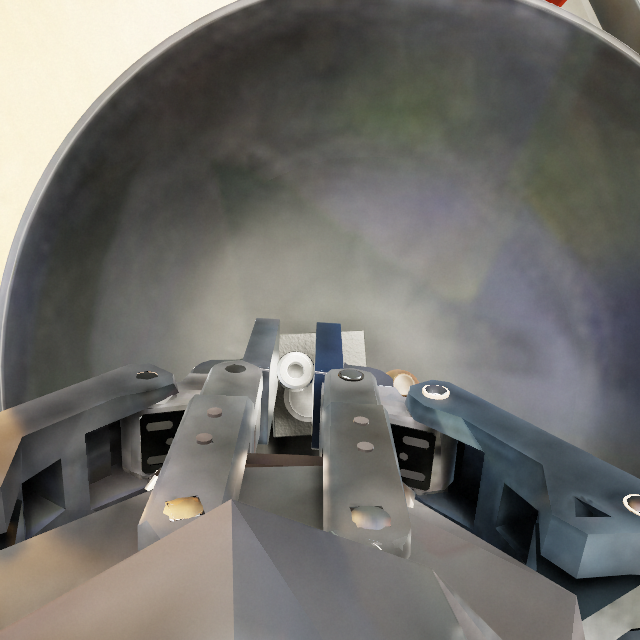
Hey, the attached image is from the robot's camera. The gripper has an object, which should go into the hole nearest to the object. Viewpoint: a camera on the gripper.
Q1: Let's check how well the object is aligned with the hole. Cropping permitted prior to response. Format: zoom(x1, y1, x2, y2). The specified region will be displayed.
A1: zoom(230, 300, 360, 430)
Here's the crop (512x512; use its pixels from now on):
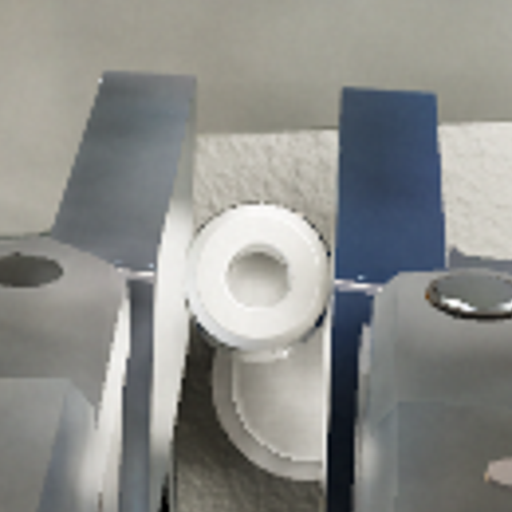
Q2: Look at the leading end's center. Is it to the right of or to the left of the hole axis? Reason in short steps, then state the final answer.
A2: Leading end at [257, 288], hole at [310, 380]
Gap along the axis ≈ 8.5 mm
Pushed straight in, it lands at [250, 297]
Its miss has a component of 60.5 px to the left
Scale that way ≈ 12.66 px/mm
Offset = 60.5 / 12.66 = 4.8 mm
=> Left
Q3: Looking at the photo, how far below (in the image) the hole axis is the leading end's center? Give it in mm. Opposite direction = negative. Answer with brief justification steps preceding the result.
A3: Leading end at [257, 288], hole at [310, 380]
Gap along the axis ≈ 8.5 mm
Pushed straight in, it lands at [250, 297]
Its miss has a component of 82.6 px toward the top of the picture
Scale that way ≈ 12.73 px/mm
Offset = 82.6 / 12.73 = 6.5 mm
=> -6.5
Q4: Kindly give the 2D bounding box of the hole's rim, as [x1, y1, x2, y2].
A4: [231, 301, 389, 460]
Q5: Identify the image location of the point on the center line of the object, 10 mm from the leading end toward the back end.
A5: [257, 276]
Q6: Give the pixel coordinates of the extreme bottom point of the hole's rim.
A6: [310, 461]
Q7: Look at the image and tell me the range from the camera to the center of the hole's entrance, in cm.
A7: 20.1 cm
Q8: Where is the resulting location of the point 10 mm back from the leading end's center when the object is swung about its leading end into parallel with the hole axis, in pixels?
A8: [267, 277]
